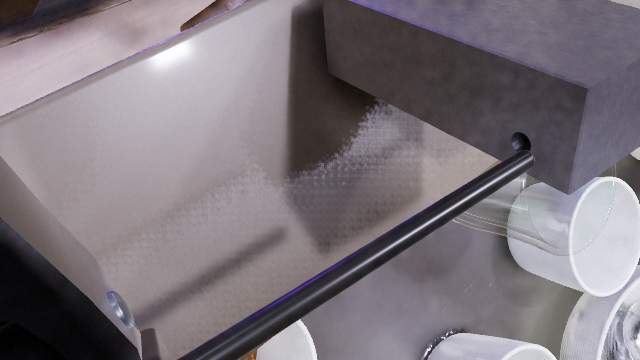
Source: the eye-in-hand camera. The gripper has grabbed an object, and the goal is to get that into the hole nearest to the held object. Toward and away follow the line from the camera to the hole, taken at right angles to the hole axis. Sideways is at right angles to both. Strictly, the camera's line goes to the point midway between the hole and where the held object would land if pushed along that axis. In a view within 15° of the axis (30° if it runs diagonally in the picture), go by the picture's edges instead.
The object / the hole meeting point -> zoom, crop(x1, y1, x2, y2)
crop(390, 50, 640, 300)
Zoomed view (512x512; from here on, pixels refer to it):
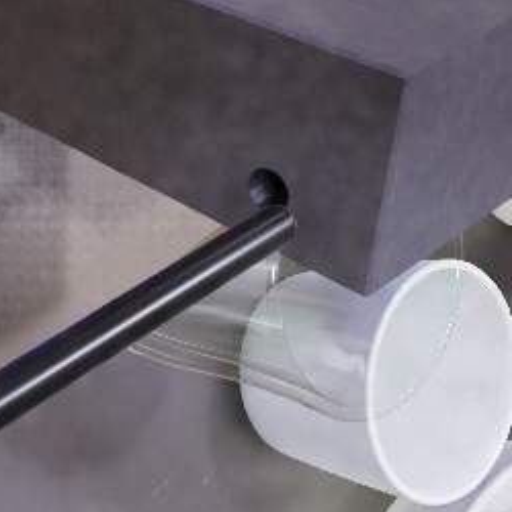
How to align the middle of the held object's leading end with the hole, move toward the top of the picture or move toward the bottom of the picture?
up
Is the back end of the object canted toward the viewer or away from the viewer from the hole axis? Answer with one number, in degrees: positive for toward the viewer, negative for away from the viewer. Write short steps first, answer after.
Leading end at (285, 219)
30 mm back along its center line: (70, 355)
If it were straight, that would be at (87, 341)
The difference has a component of 23.9 px away from the viewer
At about 5.66 px/mm, that's 23.9 / 5.66 = 4.2 mm
Its back end leans asin(4.2 / 30) = 8° that way, so its leading end points toward the viewer
=> -8
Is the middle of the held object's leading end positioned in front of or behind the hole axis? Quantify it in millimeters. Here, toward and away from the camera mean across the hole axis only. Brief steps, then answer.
Leading end at (285, 219), hole at (268, 190)
Gap along the axis ≈ 8.1 mm
Pushed straight in, it lands at (332, 190)
Its miss has a component of 53.3 px toward the viewer
Scale that way ≈ 6.55 px/mm
Offset = 53.3 / 6.55 = 8.1 mm
=> 8.1 mm in front
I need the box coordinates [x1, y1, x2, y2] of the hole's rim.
[248, 167, 288, 213]
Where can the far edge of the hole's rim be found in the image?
(253, 199)
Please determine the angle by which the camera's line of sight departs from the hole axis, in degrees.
46
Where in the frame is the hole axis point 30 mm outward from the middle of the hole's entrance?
(85, 299)
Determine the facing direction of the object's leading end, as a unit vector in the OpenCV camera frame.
[0.82, -0.46, 0.32]
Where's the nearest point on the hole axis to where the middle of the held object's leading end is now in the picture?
(221, 218)
